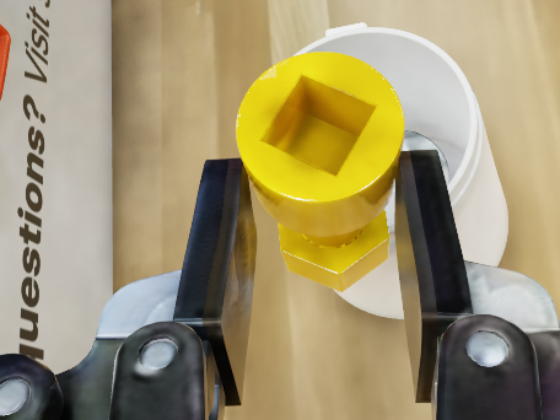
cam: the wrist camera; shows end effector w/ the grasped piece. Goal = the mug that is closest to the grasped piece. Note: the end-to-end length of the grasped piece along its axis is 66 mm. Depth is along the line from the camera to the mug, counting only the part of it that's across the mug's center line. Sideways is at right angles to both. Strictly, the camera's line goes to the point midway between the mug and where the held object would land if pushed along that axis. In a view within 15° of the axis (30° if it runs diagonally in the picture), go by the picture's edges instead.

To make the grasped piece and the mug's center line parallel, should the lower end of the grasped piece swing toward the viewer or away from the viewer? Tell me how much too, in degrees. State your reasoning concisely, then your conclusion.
Lower end at (334, 237)
50 mm back along its center line: (324, 161)
If it were straight, that would be at (272, 159)
The difference has a component of 26.2 px toward the viewer
At about 4.56 px/mm, that's 26.2 / 4.56 = 5.7 mm
Its back end leans asin(5.7 / 50) = 7° that way, so its lower end points away from the viewer
Final answer: toward, 7°
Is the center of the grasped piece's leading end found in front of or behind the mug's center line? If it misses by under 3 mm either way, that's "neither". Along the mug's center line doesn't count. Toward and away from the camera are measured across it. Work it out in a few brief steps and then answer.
Lower end at (334, 237), mug at (356, 127)
Gap along the axis ≈ 3.8 mm
Pushed straight in, it lands at (338, 242)
Its miss has a component of 88.5 px toward the viewer
Scale that way ≈ 3.42 px/mm
Offset = 88.5 / 3.42 = 25.9 mm
Final answer: in front
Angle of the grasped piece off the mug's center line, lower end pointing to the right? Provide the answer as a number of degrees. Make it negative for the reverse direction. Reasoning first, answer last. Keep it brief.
Lower end at (334, 237)
50 mm back along its center line: (324, 161)
If it were straight, that would be at (272, 159)
The difference has a component of 43.4 px to the right
At about 5.22 px/mm, that's 43.4 / 5.22 = 8.3 mm
Its back end leans asin(8.3 / 50) = 10° that way, so its lower end points to the left
Final answer: -10
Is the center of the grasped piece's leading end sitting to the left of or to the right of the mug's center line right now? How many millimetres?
left, 19.8 mm
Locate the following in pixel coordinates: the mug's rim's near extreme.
(413, 215)
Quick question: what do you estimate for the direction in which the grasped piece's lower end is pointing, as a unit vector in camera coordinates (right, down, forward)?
[0.13, 0.36, 0.92]
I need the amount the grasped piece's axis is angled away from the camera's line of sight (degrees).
17°
